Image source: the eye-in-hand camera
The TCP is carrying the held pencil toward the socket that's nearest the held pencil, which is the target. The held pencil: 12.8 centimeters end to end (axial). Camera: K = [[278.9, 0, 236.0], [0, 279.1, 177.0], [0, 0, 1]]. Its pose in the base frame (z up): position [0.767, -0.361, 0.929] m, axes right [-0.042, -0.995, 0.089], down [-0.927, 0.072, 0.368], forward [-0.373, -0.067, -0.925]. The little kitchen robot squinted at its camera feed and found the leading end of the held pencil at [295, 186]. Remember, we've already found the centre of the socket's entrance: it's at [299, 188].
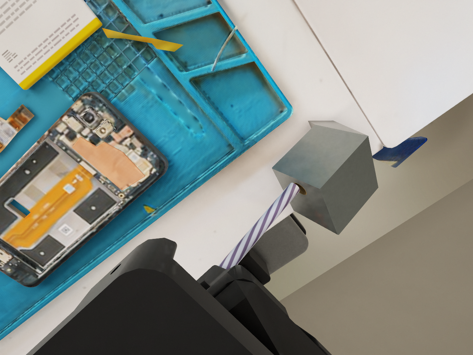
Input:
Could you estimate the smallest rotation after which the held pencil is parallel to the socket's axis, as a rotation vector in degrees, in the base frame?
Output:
[-3, -2, 0]
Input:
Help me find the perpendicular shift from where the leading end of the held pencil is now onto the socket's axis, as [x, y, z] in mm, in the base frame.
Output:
[-3.8, -1.9, -1.2]
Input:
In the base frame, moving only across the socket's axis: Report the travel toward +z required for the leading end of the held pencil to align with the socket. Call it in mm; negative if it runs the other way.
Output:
-1.2
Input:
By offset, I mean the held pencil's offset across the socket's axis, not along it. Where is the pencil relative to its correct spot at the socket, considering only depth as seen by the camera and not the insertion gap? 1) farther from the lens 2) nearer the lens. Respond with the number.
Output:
2
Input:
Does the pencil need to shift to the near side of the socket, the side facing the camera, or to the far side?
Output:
far
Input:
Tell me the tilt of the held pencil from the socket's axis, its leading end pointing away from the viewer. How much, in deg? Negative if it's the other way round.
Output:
3
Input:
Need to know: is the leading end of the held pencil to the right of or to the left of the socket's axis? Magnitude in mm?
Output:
2.9 mm left
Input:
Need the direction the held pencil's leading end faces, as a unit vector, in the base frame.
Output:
[0.49, -0.73, -0.48]
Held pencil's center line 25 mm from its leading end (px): [269, 216]
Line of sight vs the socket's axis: 68°
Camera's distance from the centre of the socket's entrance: 17.9 cm
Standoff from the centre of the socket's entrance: 2.2 mm
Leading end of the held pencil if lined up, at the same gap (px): [297, 191]
